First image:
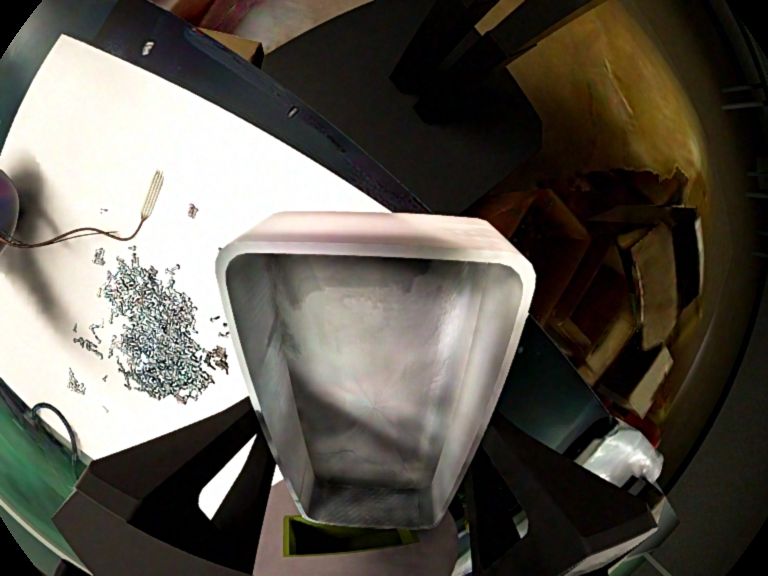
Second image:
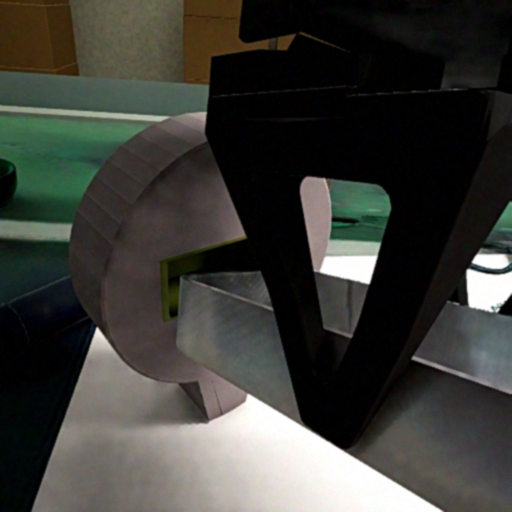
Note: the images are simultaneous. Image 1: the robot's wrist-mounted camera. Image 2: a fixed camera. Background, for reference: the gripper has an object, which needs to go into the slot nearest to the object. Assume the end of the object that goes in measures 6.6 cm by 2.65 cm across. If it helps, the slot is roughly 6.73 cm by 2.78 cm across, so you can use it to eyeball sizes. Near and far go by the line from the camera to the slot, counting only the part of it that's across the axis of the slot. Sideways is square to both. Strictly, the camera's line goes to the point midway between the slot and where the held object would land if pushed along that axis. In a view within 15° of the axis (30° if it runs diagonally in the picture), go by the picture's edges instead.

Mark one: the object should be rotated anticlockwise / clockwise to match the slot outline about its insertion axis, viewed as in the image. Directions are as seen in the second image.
anticlockwise
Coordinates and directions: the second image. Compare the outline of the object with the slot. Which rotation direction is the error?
Clockwise
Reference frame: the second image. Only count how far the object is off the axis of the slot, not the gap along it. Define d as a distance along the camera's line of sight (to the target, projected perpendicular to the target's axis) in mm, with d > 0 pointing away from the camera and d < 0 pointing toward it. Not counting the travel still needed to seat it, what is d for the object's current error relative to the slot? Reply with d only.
-8.9
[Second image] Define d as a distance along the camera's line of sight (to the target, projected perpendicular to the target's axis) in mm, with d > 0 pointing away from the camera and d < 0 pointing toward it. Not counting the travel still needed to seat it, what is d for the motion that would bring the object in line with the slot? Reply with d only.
8.9
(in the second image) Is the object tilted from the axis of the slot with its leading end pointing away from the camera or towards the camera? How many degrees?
away, 9°
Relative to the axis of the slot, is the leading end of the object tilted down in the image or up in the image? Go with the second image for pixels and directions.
down
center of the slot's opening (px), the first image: (348, 531)
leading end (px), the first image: (371, 506)
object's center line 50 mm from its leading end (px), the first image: (371, 460)
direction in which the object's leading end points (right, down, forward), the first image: [-0.03, 0.89, 0.45]
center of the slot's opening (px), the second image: (235, 268)
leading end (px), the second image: (242, 302)
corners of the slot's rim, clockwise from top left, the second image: (167, 261), (293, 224), (288, 274), (169, 318)
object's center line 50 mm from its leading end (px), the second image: (339, 339)
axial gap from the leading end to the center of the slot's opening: 23.2 mm
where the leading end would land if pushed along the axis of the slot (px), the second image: (210, 276)
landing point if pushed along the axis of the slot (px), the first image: (371, 529)
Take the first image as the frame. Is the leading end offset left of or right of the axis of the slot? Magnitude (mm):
right, 12.8 mm
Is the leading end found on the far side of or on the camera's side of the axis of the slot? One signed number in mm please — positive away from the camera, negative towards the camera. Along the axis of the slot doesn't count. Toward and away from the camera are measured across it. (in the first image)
1.8
